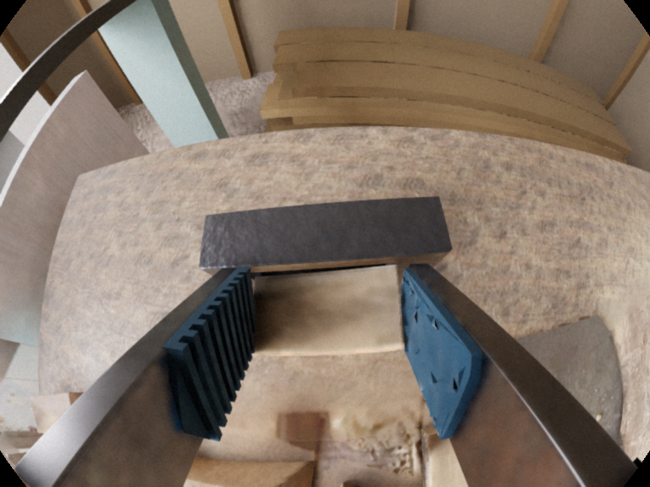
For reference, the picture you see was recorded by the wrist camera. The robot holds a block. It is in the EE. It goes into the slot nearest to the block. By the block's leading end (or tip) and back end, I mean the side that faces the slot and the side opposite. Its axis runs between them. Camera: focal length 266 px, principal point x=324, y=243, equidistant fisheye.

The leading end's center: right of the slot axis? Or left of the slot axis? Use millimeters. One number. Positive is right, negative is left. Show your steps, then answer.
Leading end at x=326, y=277, slot at x=321, y=276
Gap along the axis ≈ 1.1 mm
Pushed straight in, it lands at x=326, y=273
Its miss has a component of 5.3 px right
Scale that way ≈ 3.09 px/mm
Offset = 5.3 / 3.09 = 1.7 mm
Answer: 1.7
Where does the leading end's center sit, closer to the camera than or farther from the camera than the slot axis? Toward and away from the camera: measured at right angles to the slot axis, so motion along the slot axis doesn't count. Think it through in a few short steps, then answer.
Leading end at x=326, y=277, slot at x=321, y=276
Gap along the axis ≈ 1.1 mm
Pushed straight in, it lands at x=326, y=273
Its miss has a component of 2.2 px closer to the camera
Scale that way ≈ 0.81 px/mm
Offset = 2.2 / 0.81 = 2.7 mm
Answer: closer
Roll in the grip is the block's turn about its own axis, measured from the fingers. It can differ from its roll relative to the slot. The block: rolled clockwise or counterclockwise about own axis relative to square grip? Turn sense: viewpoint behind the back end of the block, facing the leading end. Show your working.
Across its leading end, its midline runs from x=263, y=282 to x=395, y=270
Square in the fingers, that would run from x=259, y=279 to x=394, y=273
So it's rolled about 10° counterclockwise
Answer: counterclockwise
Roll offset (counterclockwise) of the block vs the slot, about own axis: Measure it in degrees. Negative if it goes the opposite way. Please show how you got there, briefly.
Across its leading end, its midline runs from x=263, y=282 to x=395, y=270
Matched to the slot, that would run from x=260, y=279 to x=394, y=272
So it's rolled about 7° counterclockwise
Answer: 7
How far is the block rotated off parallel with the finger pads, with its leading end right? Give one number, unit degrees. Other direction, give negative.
-1
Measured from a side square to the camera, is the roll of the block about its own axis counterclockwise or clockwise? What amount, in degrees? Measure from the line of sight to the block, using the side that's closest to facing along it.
counterclockwise, 10°
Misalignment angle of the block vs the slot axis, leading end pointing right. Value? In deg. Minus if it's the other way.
1
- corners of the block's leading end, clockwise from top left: x=254, y=276, x=397, y=262, x=394, y=276, x=271, y=287
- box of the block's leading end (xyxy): [254, 262, 397, 287]
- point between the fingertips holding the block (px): x=325, y=305
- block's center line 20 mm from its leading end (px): x=329, y=340
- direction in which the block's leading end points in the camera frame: [-0.04, -0.92, 0.39]
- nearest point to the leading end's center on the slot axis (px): x=321, y=279
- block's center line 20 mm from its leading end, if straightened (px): x=330, y=340
